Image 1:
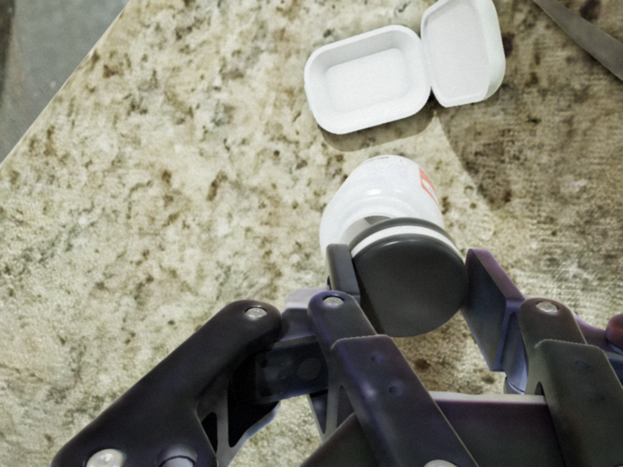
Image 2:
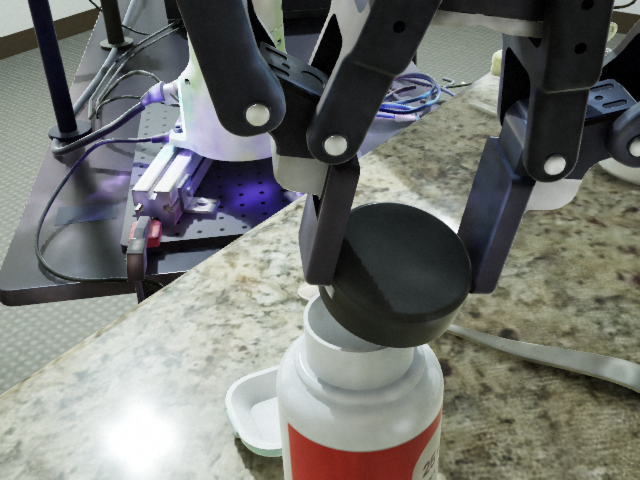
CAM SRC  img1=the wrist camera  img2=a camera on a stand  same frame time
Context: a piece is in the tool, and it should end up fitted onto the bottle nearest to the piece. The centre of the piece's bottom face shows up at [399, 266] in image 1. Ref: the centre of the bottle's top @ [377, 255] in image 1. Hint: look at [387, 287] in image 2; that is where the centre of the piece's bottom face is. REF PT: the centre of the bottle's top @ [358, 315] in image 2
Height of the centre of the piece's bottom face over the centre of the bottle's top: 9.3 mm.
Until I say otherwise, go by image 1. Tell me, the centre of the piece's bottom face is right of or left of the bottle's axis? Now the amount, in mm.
Right, 8.2 mm
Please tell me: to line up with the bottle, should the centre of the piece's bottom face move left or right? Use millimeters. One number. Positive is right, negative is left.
-8.2
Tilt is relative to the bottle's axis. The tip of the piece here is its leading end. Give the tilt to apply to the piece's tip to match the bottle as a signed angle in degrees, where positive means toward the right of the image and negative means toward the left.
+10°
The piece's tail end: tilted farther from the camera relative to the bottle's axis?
Yes
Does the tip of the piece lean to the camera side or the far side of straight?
It leans to the camera side, by 17°.
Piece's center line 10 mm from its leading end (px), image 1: [403, 285]
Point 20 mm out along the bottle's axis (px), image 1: [373, 273]
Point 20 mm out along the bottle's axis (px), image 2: [358, 257]
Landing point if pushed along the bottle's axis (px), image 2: [387, 313]
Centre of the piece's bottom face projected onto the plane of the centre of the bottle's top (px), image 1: [400, 258]
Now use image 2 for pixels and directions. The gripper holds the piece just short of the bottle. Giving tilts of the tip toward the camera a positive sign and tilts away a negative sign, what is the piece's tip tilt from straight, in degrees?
-16°
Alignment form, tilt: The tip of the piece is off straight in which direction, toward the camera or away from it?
The tip is off straight by 16° away from the camera.
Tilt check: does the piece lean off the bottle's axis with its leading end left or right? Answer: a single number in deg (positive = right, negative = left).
-13
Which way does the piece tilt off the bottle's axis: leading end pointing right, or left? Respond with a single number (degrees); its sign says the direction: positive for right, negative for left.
-13
